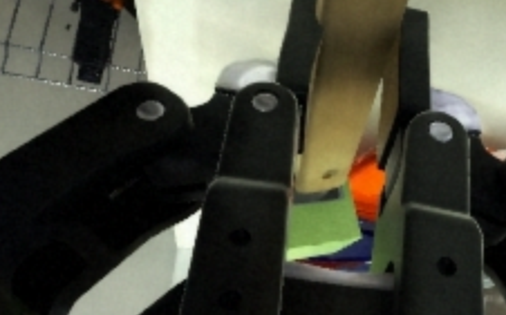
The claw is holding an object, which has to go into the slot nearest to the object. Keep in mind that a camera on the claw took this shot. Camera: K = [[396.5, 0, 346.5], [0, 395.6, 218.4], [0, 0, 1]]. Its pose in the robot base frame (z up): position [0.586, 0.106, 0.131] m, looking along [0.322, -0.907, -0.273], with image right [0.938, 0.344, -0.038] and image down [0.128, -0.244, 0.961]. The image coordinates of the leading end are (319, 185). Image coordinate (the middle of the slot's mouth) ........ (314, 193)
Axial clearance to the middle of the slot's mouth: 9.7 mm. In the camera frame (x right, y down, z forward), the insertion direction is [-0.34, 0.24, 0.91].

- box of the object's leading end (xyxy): [296, 176, 341, 194]
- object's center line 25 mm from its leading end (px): (324, 160)
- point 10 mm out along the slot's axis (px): (319, 186)
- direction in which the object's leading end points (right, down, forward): [-0.16, 0.32, 0.93]
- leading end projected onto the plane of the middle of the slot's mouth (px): (313, 191)
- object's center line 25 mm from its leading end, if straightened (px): (336, 165)
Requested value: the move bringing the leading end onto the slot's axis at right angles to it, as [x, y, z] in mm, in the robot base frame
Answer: [0.2, 0.0, 0.9]
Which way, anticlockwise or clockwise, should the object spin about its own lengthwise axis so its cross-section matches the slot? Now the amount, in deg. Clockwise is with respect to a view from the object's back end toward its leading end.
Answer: 0.4° clockwise
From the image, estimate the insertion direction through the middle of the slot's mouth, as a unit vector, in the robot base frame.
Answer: [0.00, -1.00, 0.00]
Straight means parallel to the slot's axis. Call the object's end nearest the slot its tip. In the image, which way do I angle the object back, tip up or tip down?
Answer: Tip up
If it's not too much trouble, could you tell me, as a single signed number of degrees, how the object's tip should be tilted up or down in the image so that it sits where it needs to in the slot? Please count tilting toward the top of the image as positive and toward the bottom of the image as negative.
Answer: +3.9°
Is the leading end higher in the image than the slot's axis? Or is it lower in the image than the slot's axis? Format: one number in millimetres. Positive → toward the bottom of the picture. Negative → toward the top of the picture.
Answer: -1
